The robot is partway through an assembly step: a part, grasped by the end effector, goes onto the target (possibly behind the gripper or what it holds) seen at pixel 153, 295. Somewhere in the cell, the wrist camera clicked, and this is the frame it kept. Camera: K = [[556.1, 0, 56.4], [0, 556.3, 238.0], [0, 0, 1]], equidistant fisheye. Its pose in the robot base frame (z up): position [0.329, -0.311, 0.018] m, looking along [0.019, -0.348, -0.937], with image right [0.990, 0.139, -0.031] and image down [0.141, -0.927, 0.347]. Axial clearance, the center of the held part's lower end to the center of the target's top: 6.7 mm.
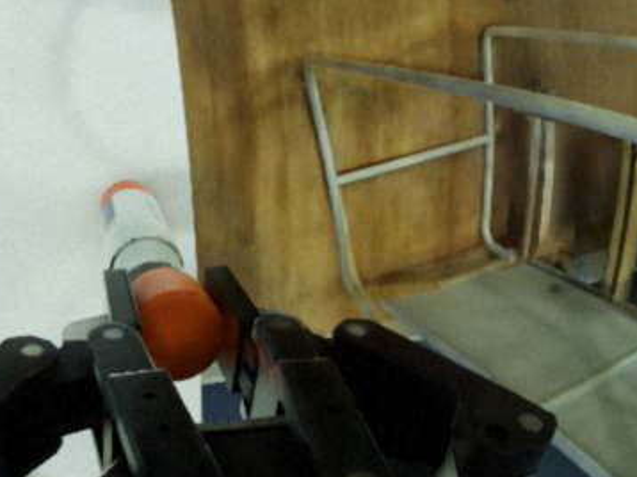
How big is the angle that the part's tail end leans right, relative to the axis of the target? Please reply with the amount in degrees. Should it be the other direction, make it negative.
3
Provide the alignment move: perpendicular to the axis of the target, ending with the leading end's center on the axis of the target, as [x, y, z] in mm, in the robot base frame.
[-2.5, 1.4, 0.0]
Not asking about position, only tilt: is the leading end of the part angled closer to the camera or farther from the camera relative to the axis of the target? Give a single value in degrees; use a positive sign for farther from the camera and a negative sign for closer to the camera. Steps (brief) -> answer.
If it were straight, the part would be seen about 29° from end-on
It's seen about 20° from end-on
Its tail end leans 29 - 20 = 9° closer to the camera, so its leading end points farther from the camera
So: 9
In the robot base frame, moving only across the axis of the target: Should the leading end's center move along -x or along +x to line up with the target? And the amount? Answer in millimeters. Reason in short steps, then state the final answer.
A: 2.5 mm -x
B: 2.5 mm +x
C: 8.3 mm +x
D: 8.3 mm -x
Move right ≈ -1.6 mm, along [0.89, 0.45, 0.00]
Move farther from the camera ≈ -2.4 mm, along [0.45, -0.89, 0.00]
x: -1.6 × 0.89 + -2.4 × 0.45 = -2.5 mm
So: A
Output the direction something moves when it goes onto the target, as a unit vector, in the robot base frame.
[0.00, 0.00, -1.00]
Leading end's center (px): [163, 309]
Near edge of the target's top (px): [143, 262]
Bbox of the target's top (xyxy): [117, 261, 190, 327]
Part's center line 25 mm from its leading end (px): [177, 338]
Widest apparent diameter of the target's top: 74 px
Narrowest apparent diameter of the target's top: 64 px
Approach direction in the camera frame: [0.03, -0.35, 0.94]
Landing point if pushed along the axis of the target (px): [160, 300]
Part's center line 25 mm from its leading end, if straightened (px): [175, 351]
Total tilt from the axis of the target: 10 degrees
